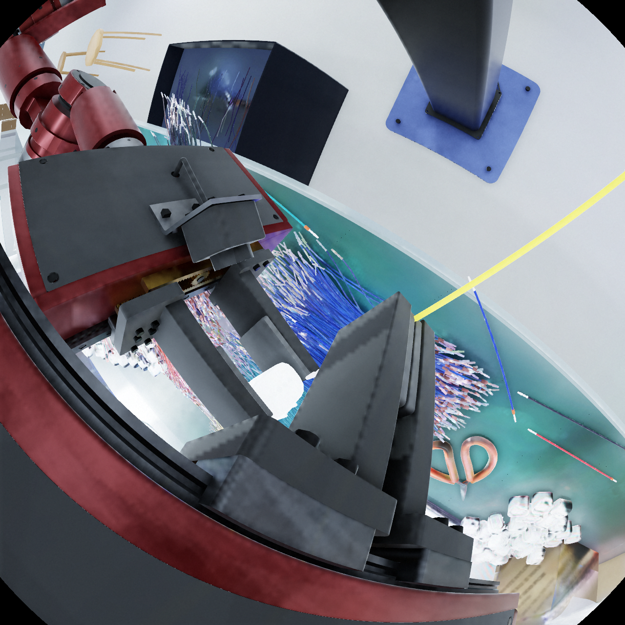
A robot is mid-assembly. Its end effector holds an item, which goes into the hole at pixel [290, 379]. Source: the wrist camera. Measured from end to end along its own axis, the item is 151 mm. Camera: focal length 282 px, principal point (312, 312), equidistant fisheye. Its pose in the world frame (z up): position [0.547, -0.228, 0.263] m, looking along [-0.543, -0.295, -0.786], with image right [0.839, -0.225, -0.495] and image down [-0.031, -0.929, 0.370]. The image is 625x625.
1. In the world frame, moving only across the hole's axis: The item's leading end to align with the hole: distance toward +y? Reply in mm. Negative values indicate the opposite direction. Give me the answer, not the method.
1.9
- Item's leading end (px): (306, 378)

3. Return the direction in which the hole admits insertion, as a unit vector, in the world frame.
[-0.88, -0.47, 0.00]
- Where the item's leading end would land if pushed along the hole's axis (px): (289, 386)

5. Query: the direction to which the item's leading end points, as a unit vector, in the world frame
[-0.88, -0.48, -0.01]

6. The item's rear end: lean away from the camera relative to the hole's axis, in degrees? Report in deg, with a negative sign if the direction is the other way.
-1

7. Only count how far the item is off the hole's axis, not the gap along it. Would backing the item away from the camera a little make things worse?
No
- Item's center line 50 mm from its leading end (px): (400, 327)
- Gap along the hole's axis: 12.7 mm
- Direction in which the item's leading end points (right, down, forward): [-0.62, 0.47, 0.63]
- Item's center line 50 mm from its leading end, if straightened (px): (402, 328)

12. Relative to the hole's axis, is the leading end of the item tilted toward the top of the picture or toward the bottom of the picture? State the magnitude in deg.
Down, 1 degree

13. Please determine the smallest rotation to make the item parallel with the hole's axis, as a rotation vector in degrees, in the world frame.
[0, 1, -1]
